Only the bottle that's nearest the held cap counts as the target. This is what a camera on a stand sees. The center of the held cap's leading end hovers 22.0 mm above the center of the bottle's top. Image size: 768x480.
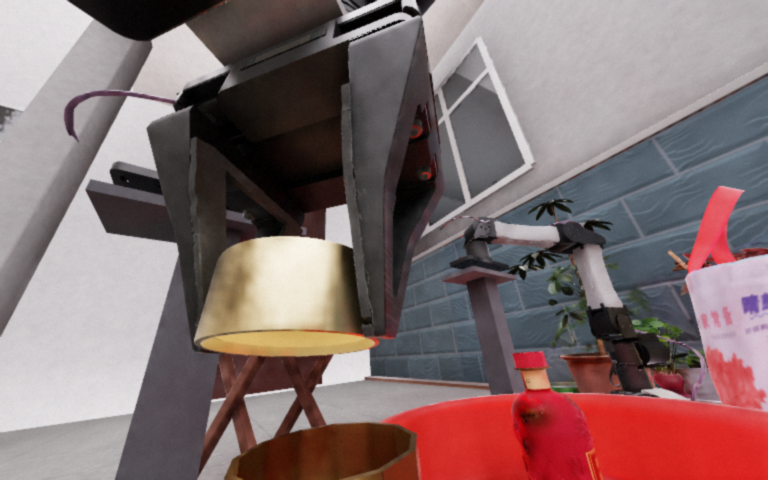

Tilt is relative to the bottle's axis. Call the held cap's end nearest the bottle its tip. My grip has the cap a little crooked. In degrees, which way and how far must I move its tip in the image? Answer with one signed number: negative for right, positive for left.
-3°
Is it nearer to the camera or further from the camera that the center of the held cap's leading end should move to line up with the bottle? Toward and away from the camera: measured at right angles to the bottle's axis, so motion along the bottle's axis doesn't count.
Nearer
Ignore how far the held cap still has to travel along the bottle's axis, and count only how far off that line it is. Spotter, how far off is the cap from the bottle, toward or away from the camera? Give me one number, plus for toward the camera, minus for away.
-5.3 mm
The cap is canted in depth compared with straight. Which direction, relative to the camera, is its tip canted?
Toward the camera
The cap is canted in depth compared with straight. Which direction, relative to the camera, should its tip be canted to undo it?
Away from the camera
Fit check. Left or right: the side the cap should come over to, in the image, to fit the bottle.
Right
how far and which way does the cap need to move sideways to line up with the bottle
9.1 mm right
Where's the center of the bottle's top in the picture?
(329, 445)
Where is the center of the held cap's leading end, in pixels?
(295, 347)
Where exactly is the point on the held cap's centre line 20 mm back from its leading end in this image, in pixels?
(304, 280)
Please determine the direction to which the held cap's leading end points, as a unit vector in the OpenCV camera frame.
[0.05, 0.86, -0.51]
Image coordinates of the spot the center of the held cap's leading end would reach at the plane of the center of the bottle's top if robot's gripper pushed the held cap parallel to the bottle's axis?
(289, 445)
